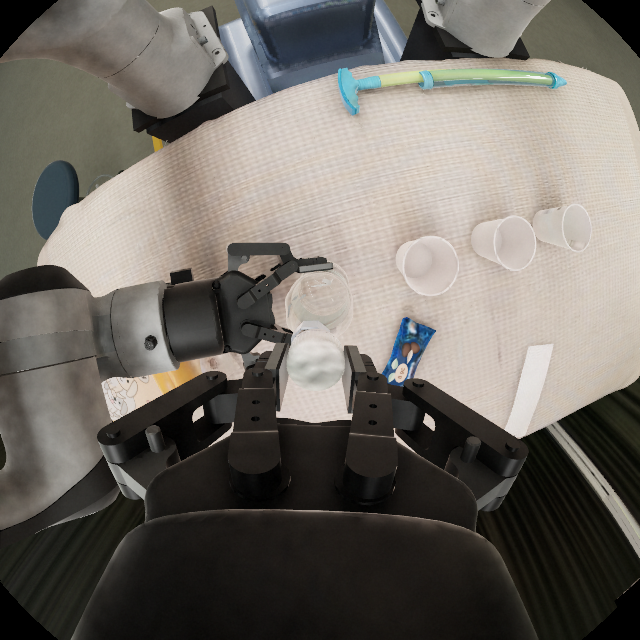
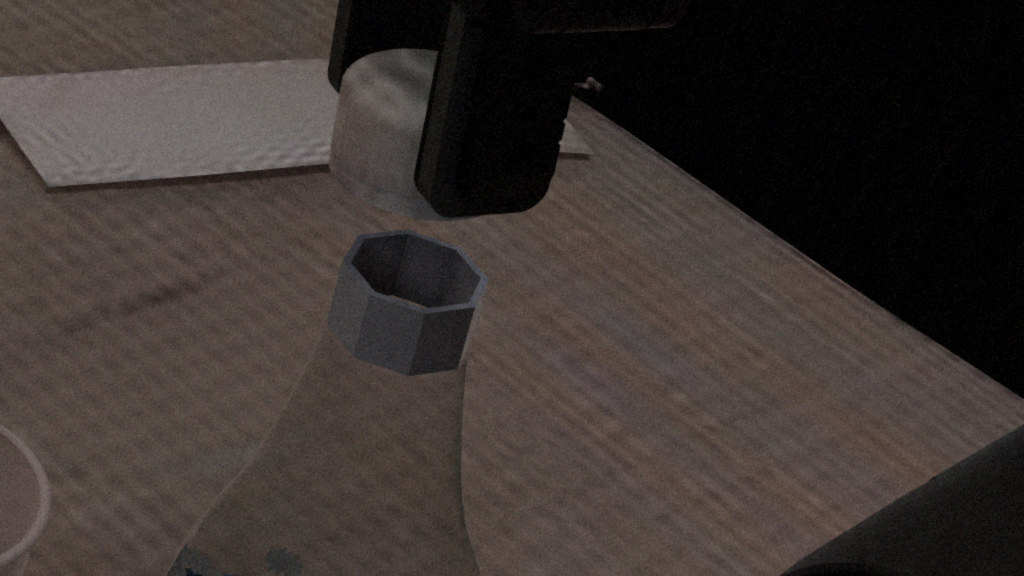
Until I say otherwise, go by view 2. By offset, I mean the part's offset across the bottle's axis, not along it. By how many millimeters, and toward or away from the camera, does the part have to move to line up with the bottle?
3 mm toward the camera.
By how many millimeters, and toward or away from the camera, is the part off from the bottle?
3 mm away from the camera.
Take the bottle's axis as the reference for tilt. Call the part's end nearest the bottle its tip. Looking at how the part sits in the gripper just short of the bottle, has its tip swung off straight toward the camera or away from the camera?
Its tip has swung 2° toward the camera.
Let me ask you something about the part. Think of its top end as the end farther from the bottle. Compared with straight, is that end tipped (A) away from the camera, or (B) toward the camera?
A
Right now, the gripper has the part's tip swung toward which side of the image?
Right
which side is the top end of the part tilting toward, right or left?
left
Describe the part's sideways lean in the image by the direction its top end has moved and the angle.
Left, 3°
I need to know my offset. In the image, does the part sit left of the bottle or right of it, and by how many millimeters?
Left of it, 4 mm
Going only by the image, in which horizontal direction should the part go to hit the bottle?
Rightward
